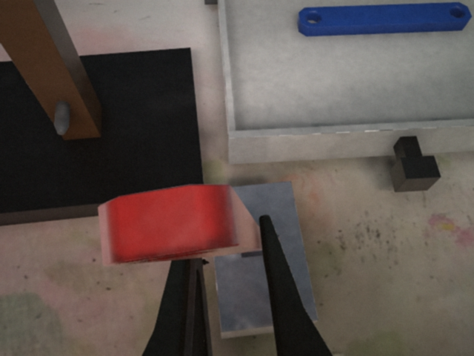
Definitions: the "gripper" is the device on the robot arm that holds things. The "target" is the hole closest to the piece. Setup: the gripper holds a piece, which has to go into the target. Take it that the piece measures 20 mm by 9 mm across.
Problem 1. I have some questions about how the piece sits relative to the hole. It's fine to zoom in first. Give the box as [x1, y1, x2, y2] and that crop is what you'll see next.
[180, 120, 330, 270]
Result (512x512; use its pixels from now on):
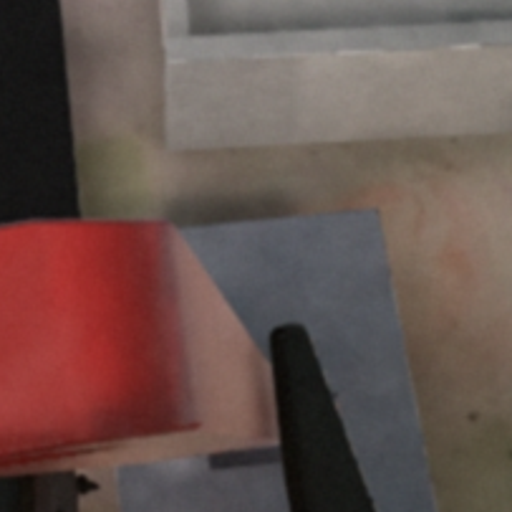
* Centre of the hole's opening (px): (274, 430)
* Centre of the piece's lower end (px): (218, 421)
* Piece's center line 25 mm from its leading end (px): (204, 417)
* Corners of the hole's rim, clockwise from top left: (201, 406), (338, 391), (348, 454), (209, 470)
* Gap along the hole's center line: 3 mm
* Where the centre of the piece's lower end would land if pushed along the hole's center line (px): (217, 427)
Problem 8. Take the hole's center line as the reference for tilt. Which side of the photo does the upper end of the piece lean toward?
The left.
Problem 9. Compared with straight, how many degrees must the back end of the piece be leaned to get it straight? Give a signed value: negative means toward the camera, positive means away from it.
+17°
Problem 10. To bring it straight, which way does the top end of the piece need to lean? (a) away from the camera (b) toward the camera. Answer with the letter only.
a
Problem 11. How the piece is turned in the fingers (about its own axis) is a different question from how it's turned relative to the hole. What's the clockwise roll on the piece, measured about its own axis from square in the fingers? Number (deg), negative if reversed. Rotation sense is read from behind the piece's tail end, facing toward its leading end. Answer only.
-1
